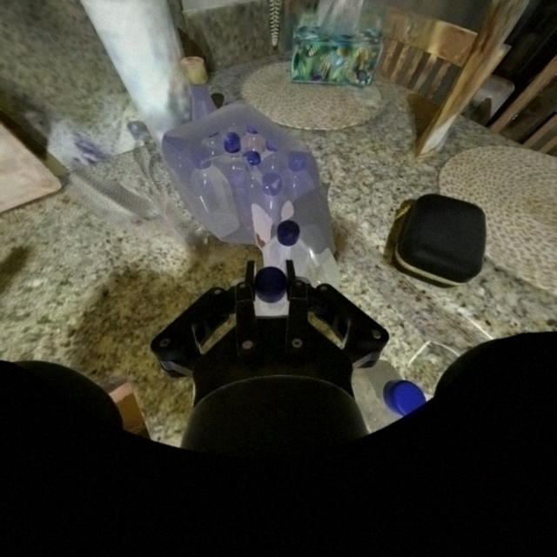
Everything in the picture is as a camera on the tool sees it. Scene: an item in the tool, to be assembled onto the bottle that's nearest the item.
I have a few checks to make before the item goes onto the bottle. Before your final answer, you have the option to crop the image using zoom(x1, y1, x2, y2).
zoom(210, 230, 310, 330)
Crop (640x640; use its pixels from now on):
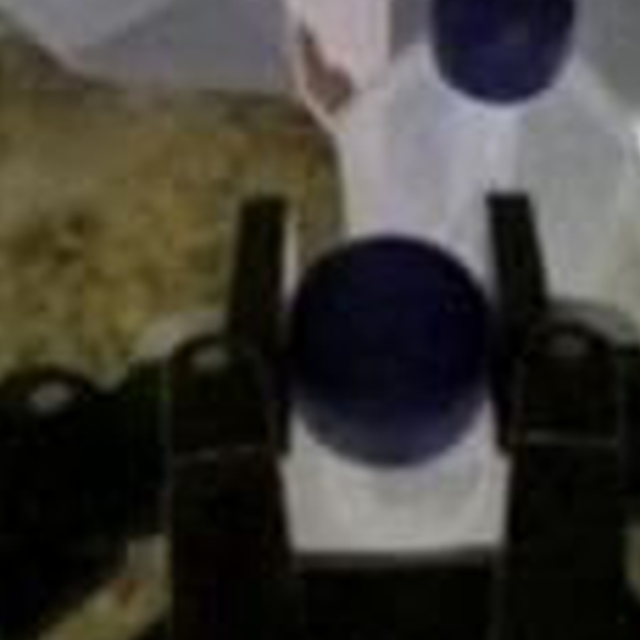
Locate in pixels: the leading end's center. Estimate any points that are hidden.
(390, 378)
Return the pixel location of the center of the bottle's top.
(405, 432)
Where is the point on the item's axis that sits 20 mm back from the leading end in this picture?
(386, 314)
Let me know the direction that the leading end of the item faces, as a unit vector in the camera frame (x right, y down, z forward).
[-0.01, 0.50, 0.87]
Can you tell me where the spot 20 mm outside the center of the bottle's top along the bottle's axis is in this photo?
(404, 389)
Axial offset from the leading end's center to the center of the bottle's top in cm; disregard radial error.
Can't tell exactly at this size: probably 0.80 to 3.10 cm. A closer look would settle it.
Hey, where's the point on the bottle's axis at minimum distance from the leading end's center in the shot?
(404, 377)
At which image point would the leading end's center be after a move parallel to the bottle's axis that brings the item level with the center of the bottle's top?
(393, 434)
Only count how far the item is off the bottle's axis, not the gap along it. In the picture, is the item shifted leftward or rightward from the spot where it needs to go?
It's shifted leftward.
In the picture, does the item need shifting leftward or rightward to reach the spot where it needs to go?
It needs shifting rightward.
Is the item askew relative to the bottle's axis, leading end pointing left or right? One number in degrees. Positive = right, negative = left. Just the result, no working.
0
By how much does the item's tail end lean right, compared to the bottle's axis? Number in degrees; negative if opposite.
0
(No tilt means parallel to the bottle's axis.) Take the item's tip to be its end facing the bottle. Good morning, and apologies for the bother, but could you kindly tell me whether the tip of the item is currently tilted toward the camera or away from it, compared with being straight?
Toward
